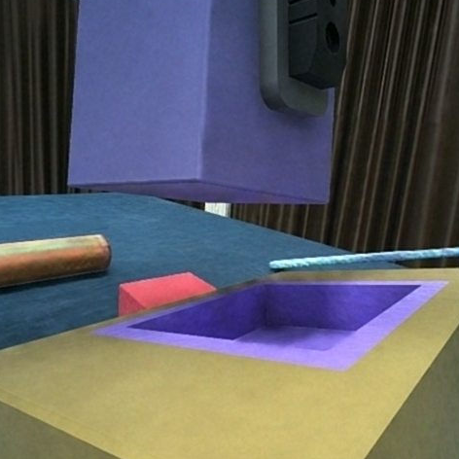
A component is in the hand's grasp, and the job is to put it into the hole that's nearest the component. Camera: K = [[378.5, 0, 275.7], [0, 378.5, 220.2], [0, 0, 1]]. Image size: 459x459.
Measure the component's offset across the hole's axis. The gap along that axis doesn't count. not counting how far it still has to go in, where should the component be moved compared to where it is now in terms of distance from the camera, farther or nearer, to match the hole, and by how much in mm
nearer, 15.0 mm
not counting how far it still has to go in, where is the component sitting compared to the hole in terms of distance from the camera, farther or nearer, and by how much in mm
farther, 15.0 mm
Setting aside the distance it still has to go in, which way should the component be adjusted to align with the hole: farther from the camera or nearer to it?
Nearer
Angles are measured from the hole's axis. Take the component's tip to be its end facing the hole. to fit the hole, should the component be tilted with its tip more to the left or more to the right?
right
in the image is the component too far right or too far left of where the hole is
too far left
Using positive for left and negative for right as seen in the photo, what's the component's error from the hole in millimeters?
+16.7 mm
